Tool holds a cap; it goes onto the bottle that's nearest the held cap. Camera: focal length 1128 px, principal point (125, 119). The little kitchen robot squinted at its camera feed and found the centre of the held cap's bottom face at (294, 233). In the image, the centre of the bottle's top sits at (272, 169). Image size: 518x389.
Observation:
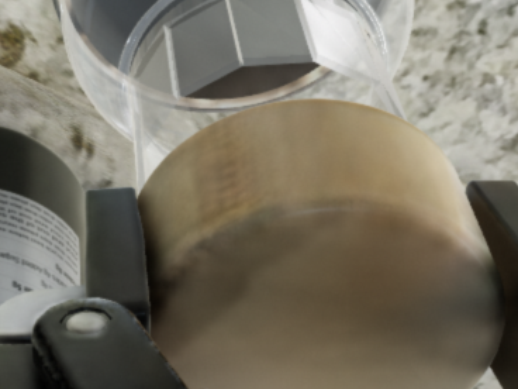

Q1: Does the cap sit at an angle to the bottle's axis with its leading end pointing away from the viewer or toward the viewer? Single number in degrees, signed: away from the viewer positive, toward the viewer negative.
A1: 1

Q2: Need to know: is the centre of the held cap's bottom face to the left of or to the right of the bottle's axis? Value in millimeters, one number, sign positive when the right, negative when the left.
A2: 1.0

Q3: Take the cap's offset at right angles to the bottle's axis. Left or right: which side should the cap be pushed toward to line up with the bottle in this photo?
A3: left

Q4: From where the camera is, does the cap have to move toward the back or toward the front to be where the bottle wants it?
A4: front

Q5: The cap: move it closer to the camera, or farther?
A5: Closer
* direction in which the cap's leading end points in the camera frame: [-0.03, -0.59, 0.81]
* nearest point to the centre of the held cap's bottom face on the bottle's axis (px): (286, 224)
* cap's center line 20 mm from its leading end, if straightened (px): (320, 334)
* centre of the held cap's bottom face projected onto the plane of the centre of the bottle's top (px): (281, 178)
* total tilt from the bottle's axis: 2 deg
